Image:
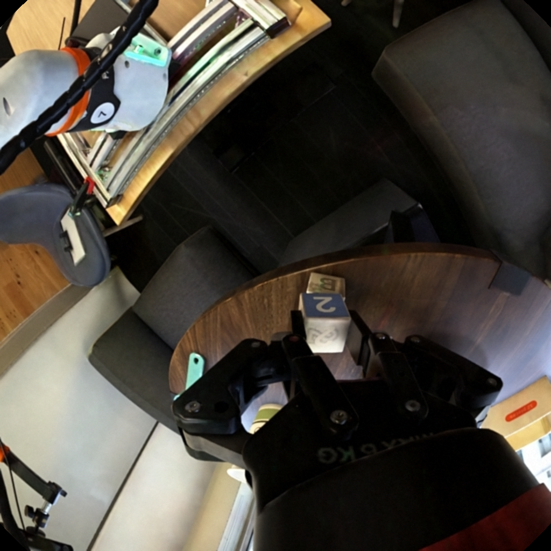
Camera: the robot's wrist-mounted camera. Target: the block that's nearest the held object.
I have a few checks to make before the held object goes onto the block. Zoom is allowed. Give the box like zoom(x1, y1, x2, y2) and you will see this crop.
zoom(260, 240, 390, 370)
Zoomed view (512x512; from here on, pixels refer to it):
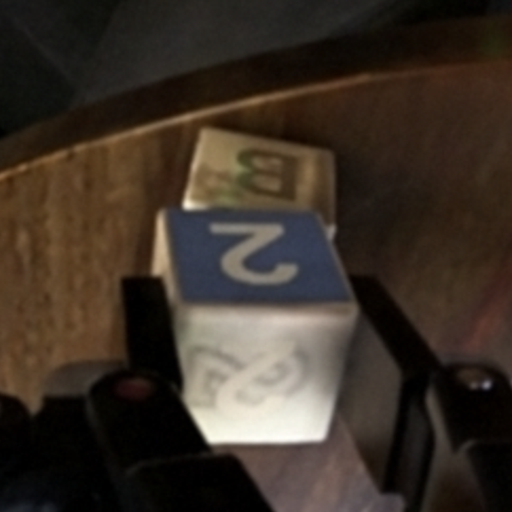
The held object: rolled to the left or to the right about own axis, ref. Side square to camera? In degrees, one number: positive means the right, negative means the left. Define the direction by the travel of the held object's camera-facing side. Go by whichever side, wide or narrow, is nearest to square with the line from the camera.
19
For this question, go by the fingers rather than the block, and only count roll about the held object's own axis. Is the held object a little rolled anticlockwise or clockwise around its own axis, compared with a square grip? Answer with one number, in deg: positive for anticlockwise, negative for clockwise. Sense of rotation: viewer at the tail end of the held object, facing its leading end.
-1
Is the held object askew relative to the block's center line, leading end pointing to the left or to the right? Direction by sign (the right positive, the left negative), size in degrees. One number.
-13
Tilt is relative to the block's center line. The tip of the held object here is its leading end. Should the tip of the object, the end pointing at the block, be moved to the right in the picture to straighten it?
Yes
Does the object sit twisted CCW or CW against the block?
It sits twisted 3° CCW.
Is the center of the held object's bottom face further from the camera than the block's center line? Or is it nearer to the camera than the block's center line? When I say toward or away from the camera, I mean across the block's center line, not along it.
Nearer
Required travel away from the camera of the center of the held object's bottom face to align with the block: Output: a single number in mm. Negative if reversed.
9.2
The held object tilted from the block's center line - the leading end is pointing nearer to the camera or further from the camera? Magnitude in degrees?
Further, 3 degrees
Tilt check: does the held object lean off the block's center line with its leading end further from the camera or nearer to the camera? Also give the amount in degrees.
Further, 3 degrees
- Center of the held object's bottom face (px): (230, 275)
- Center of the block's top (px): (246, 273)
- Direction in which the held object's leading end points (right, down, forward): [0.00, -0.46, 0.89]
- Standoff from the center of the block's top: 13.1 mm
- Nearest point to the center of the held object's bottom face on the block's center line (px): (241, 314)
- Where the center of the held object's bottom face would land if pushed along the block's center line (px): (236, 234)
